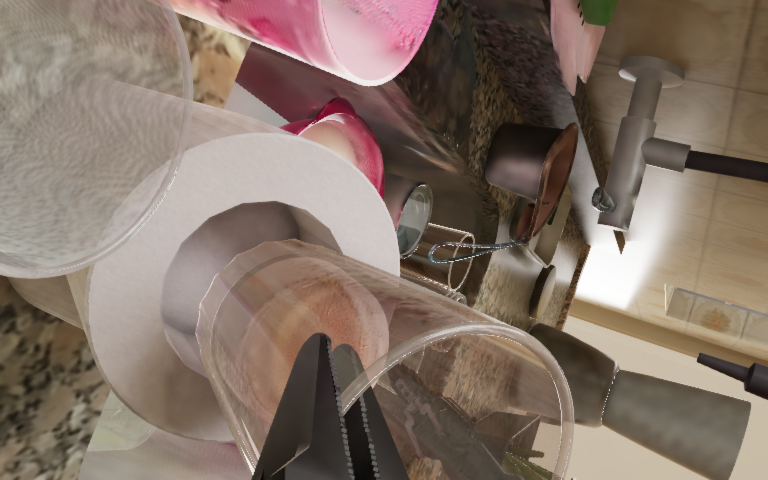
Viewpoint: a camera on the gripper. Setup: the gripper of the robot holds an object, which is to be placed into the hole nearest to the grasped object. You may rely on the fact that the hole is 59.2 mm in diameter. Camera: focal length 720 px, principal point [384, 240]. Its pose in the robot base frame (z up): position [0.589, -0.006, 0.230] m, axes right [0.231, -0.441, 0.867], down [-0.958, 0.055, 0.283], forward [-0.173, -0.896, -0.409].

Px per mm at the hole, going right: 3.2

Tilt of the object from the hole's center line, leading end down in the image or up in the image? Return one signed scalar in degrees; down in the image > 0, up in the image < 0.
0
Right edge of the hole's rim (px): [347, 279]

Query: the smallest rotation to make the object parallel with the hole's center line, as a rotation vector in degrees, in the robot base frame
[-1, -1, 0]

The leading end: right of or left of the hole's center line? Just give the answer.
Right

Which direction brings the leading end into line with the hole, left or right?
Left

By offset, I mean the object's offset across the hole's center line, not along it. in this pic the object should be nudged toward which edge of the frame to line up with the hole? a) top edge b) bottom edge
a

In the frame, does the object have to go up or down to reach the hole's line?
It has to go up in the frame.
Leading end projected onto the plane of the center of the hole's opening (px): [270, 311]
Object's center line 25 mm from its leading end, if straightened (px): [309, 350]
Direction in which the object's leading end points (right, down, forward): [-0.48, -0.26, 0.84]
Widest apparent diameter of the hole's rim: 196 px
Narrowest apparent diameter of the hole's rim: 172 px
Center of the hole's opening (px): [259, 295]
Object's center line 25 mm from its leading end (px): [310, 349]
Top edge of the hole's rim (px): [254, 200]
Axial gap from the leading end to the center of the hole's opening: 5.4 mm

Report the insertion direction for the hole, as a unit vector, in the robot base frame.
[0.00, -0.56, -0.83]
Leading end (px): [276, 317]

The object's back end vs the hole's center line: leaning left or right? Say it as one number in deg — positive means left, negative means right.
-1
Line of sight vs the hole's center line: 28°
